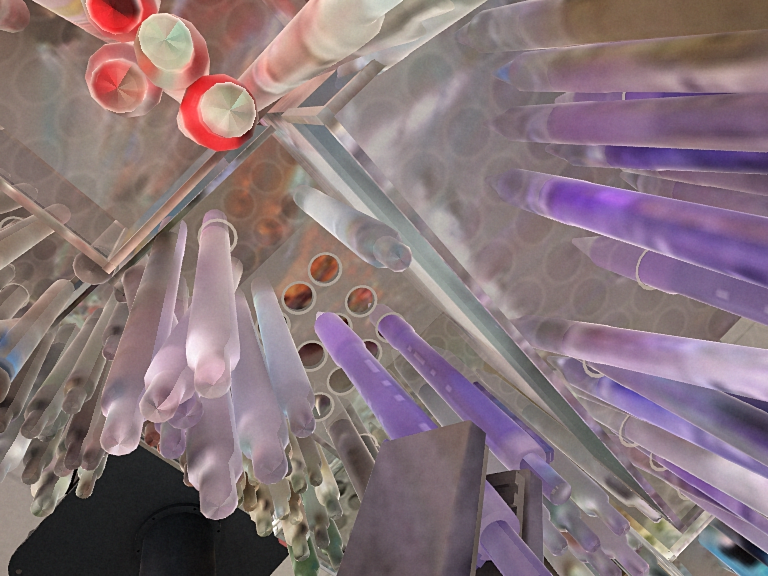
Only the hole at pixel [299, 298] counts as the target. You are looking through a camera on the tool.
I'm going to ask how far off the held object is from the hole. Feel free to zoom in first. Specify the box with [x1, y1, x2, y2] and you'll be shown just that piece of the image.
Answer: [290, 260, 390, 360]
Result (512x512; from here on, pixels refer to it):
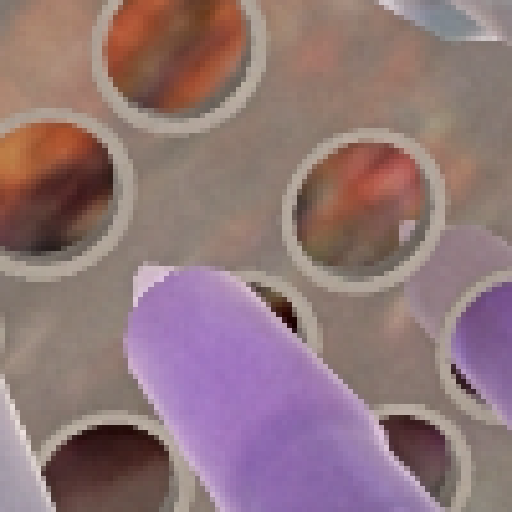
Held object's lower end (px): (144,273)
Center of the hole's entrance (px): (46,194)
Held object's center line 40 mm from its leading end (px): (287,451)
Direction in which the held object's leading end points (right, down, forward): [-0.34, -0.24, 0.91]
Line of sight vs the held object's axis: 21°
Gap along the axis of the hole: 0.0014 m
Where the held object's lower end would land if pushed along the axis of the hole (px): (140,267)
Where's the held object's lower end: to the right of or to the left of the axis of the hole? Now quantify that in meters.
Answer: Right, 0.0070 m
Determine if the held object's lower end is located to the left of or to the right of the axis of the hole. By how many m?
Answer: Right, 0.0070 m
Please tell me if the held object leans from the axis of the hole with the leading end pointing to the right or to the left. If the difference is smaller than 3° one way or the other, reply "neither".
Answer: neither
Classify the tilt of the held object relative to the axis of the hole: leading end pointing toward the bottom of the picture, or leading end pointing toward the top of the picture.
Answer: Down
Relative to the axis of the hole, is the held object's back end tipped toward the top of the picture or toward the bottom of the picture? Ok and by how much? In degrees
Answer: Up, 2°
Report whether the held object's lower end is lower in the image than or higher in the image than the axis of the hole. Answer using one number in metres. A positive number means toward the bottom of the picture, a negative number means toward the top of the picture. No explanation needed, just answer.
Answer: 0.0067
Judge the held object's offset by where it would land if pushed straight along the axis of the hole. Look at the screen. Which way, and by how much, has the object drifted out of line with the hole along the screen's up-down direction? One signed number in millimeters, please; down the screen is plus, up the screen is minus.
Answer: +6.7 mm
